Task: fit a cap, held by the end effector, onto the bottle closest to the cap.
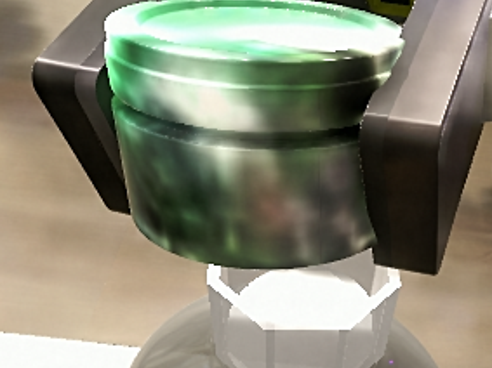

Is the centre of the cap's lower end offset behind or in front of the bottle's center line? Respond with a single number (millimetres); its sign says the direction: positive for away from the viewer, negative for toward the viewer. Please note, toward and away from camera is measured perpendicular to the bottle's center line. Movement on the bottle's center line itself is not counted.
0.5

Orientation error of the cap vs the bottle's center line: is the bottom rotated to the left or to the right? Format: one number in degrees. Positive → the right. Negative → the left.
2.1

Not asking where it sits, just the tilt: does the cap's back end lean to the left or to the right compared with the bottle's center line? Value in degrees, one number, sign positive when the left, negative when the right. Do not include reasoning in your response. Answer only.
2.1

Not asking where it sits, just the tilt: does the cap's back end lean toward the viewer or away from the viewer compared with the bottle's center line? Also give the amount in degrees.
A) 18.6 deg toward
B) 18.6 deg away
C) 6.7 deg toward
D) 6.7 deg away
B
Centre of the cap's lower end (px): (270, 203)
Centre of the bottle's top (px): (305, 253)
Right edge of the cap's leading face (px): (400, 205)
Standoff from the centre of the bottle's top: 8.1 mm
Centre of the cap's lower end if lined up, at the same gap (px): (308, 208)
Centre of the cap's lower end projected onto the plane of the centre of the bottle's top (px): (270, 249)
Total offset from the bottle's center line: 4.4 mm
